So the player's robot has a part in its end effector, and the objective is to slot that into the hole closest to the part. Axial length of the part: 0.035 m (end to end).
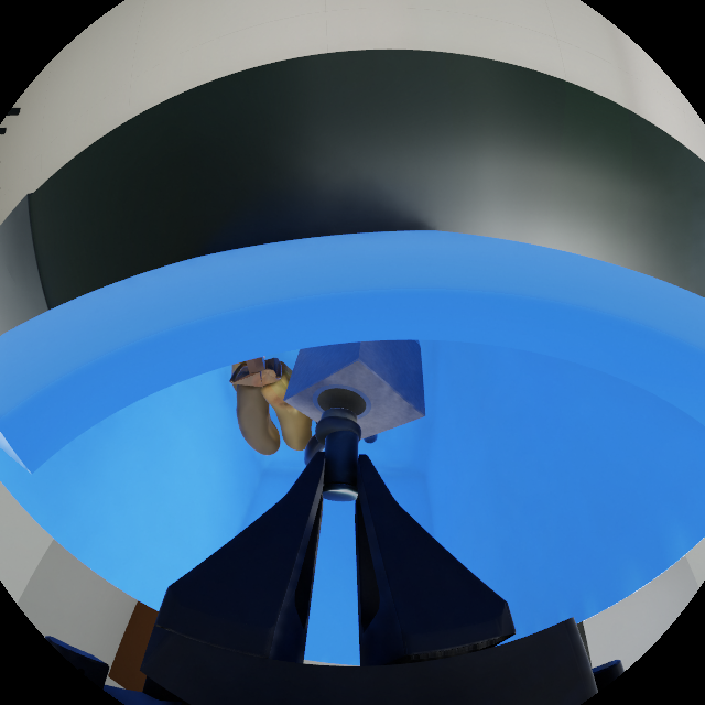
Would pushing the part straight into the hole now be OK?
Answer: No. Swing the part's tail end 5 degrees to the left, pivoting on its leading end. Then push it straight in.
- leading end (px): (339, 415)
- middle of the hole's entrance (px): (341, 403)
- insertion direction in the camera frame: [0.11, -0.70, 0.71]
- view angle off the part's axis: 58 degrees
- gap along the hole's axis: 6 mm
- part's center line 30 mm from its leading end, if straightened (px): (328, 483)
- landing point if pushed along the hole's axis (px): (341, 403)
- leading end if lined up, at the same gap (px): (339, 415)
